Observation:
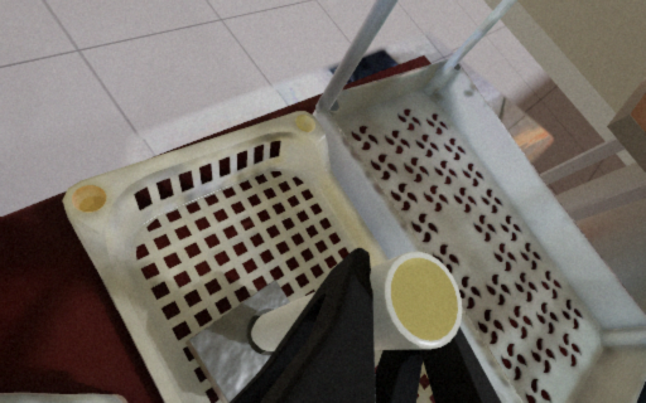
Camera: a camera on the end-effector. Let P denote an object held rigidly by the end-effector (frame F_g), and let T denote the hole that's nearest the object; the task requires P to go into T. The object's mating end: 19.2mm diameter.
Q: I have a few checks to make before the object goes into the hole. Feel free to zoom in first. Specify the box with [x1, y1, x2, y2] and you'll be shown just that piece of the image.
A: [210, 273, 340, 403]
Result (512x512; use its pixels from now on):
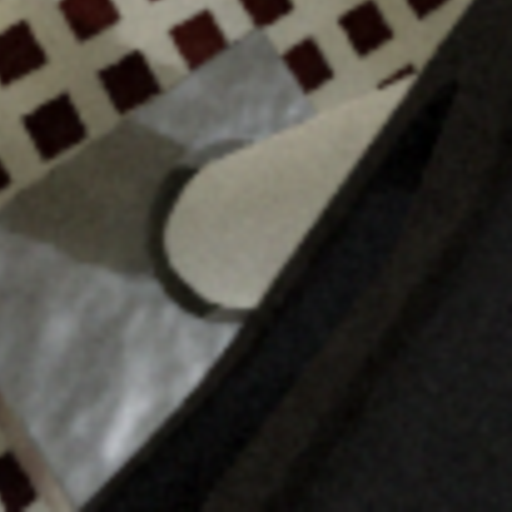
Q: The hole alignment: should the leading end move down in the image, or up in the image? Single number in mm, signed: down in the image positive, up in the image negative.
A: -1.0
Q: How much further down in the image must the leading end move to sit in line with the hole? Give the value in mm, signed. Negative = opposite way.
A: -1.0
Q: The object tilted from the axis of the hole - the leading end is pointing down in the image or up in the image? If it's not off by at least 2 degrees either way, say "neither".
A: neither
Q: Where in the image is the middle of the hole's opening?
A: (233, 229)
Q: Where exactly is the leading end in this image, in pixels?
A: (217, 234)
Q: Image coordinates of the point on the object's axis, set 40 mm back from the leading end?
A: (297, 216)
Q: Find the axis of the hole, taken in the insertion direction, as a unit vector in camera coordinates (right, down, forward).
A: [-0.38, 0.38, 0.84]
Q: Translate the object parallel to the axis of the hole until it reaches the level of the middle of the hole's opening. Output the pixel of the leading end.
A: (212, 236)
